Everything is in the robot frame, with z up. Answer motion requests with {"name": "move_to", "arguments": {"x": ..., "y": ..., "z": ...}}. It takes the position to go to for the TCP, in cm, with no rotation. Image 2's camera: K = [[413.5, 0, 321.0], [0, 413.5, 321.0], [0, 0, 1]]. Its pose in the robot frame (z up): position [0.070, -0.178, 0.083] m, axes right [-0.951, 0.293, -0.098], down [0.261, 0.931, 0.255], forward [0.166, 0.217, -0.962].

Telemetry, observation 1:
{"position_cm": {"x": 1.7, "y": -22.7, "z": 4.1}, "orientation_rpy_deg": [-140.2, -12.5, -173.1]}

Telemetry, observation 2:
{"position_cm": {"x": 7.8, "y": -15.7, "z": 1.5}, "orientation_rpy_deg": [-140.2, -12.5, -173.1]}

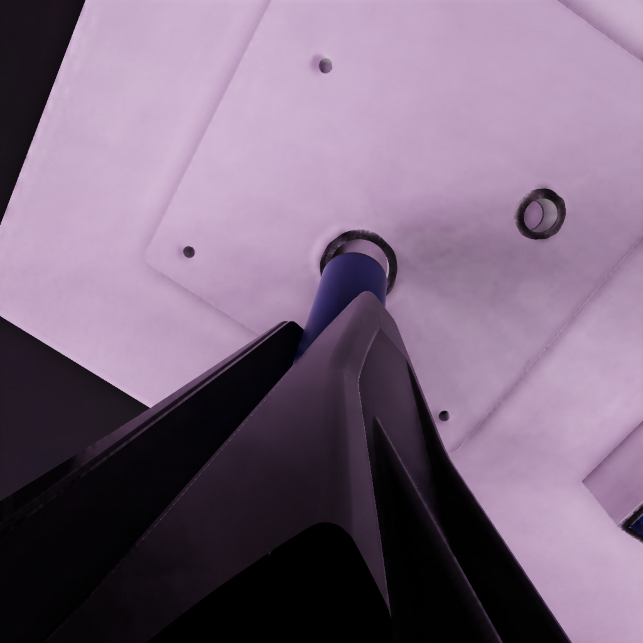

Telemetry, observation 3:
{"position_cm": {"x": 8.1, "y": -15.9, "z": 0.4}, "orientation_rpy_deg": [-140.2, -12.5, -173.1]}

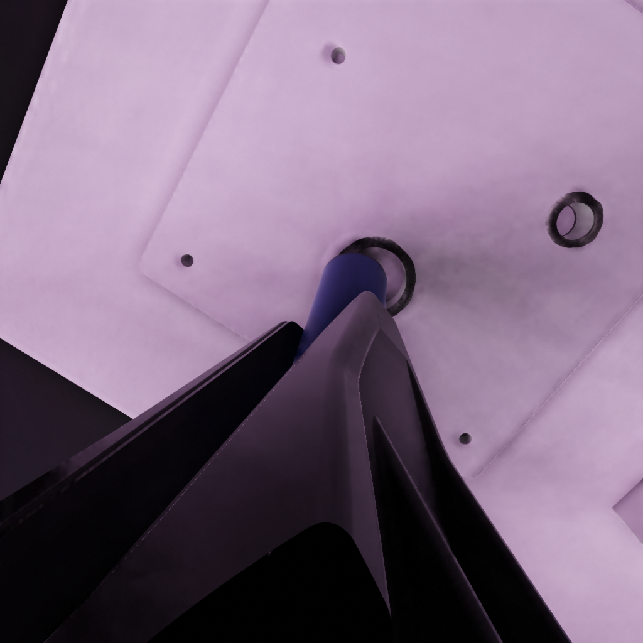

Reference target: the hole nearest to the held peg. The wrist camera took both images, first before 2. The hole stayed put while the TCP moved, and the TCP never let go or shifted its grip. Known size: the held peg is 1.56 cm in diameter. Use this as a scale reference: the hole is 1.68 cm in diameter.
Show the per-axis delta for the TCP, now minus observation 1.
{"x": 6.4, "y": 6.8, "z": -3.7}
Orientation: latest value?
[-140.2, -12.5, -173.1]
